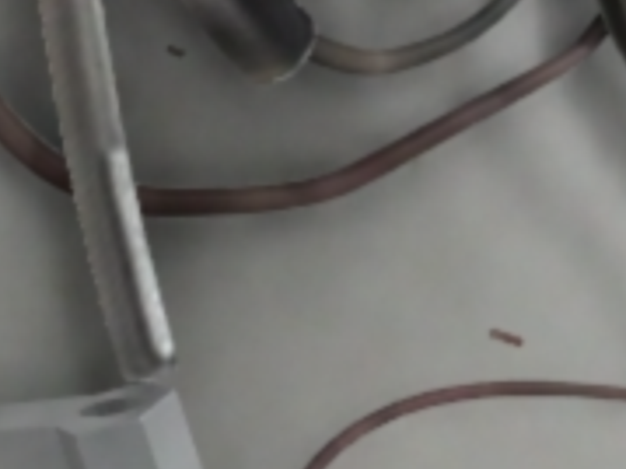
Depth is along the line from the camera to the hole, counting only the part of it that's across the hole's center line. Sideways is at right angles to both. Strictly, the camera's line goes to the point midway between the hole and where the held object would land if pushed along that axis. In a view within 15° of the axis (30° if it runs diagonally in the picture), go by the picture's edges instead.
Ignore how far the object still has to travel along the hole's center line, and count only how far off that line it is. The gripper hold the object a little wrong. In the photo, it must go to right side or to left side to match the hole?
Left side

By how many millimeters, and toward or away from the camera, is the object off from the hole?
3.8 mm away from the camera.

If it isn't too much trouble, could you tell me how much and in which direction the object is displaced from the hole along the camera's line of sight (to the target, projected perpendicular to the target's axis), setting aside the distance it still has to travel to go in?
3.8 mm away from the camera

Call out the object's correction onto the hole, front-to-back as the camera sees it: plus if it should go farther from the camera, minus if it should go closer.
-3.8 mm
